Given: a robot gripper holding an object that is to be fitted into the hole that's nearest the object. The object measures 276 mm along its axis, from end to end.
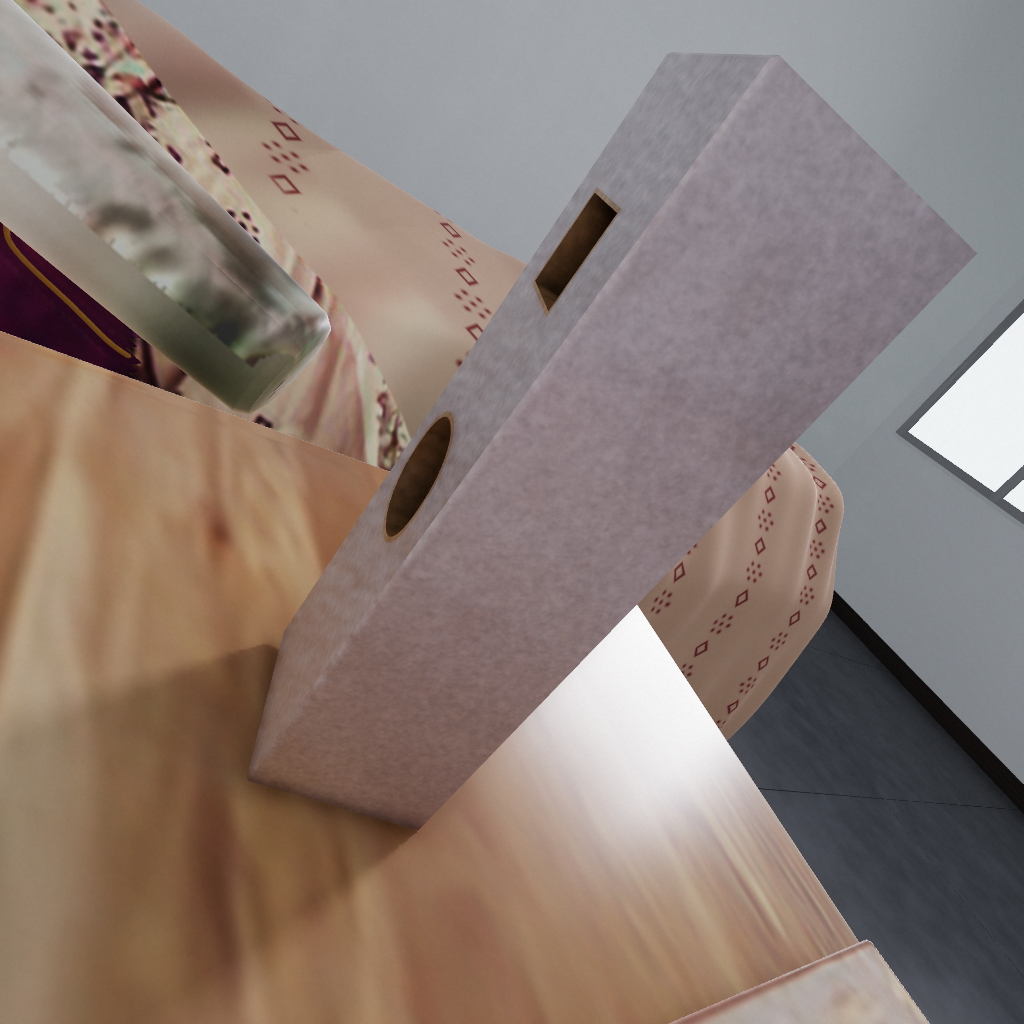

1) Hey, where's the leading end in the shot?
(294, 374)

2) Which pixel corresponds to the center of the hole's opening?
(417, 475)

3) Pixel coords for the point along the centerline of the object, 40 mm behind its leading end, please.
(97, 195)

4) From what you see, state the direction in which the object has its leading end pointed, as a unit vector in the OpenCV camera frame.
[0.71, 0.66, 0.25]

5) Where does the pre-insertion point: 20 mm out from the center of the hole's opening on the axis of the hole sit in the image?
(325, 428)

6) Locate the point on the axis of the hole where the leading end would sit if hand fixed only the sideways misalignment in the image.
(277, 403)

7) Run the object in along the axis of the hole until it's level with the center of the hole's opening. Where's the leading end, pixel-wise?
(440, 452)

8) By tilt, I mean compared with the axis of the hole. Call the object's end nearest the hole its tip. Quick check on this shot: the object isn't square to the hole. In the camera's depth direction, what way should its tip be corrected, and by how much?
Away from the camera, 7°

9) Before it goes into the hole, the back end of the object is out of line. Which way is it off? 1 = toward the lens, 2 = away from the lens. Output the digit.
2

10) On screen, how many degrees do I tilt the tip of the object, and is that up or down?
15°, up

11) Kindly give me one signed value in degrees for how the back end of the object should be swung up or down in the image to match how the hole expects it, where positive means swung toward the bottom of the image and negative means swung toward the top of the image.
+15°

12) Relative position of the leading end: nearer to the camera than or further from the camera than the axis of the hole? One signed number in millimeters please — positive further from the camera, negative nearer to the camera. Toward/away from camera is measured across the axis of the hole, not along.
-8

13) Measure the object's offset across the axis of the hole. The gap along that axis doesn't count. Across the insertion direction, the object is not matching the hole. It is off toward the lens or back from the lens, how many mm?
Toward the lens, 8 mm.
